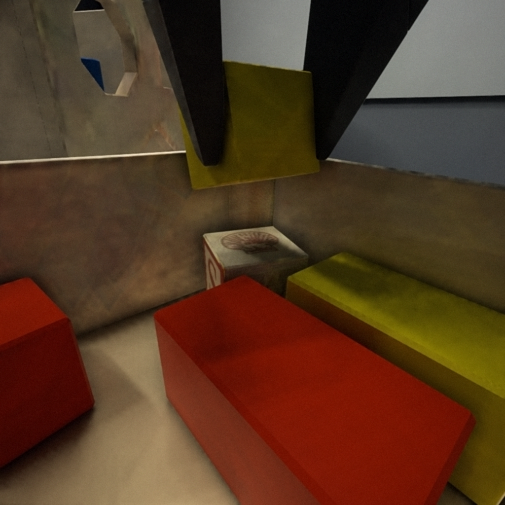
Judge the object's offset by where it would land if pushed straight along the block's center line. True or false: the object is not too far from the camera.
True

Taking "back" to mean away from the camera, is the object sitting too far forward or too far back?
too far forward

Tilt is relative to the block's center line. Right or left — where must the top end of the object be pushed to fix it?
It must be pushed to the right.

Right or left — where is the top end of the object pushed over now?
It is pushed over to the left.

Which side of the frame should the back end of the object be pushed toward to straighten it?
Right

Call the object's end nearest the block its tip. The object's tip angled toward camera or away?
toward

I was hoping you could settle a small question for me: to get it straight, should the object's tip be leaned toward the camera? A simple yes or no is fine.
No

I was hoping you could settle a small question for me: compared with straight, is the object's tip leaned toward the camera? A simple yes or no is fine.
Yes
